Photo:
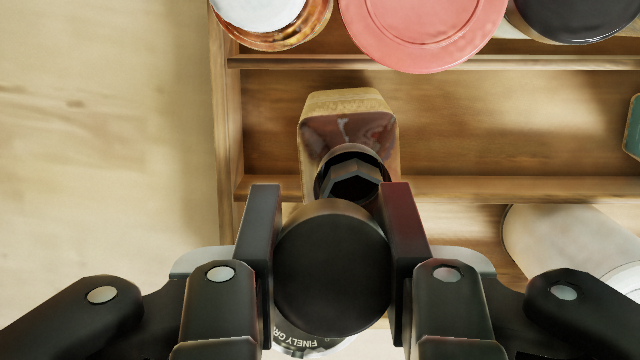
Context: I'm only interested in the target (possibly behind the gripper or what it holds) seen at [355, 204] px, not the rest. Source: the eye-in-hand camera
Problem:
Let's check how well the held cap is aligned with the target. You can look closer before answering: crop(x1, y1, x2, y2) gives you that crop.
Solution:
crop(200, 130, 430, 360)
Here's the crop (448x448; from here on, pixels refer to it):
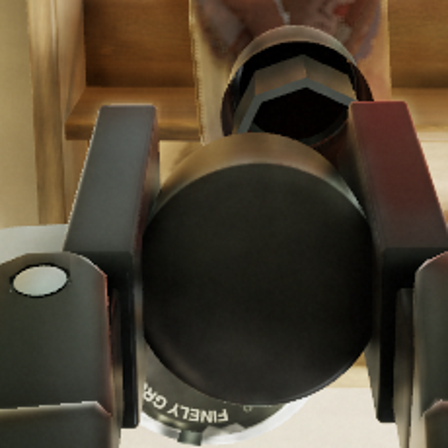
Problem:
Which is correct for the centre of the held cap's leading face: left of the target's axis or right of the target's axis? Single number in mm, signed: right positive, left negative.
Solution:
-7.2
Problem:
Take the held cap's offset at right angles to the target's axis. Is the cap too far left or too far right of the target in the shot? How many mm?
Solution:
Left, 7.2 mm
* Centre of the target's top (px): (303, 145)
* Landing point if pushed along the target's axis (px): (256, 146)
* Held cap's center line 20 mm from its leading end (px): (257, 289)
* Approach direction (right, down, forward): [0.02, -0.26, 0.97]
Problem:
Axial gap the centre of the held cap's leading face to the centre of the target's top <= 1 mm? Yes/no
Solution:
No
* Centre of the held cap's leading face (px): (255, 236)
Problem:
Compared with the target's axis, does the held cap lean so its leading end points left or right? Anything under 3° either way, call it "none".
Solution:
none
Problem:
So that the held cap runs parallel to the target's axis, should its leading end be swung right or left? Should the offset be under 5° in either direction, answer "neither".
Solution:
neither
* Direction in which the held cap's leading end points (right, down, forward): [0.01, -0.16, 0.99]
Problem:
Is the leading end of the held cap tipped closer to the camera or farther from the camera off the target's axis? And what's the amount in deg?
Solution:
Farther, 5.6°
